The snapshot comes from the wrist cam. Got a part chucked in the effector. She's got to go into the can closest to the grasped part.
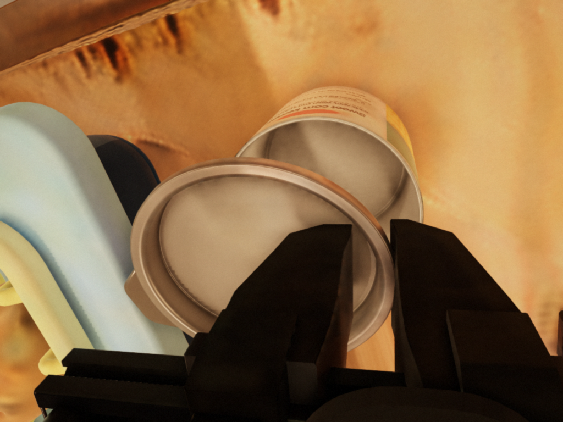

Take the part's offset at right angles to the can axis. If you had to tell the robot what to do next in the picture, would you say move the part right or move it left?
I'd say move it right.
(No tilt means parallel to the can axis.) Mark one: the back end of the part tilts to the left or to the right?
right
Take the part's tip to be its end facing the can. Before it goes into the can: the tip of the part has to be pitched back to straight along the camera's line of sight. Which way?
Away from the lens
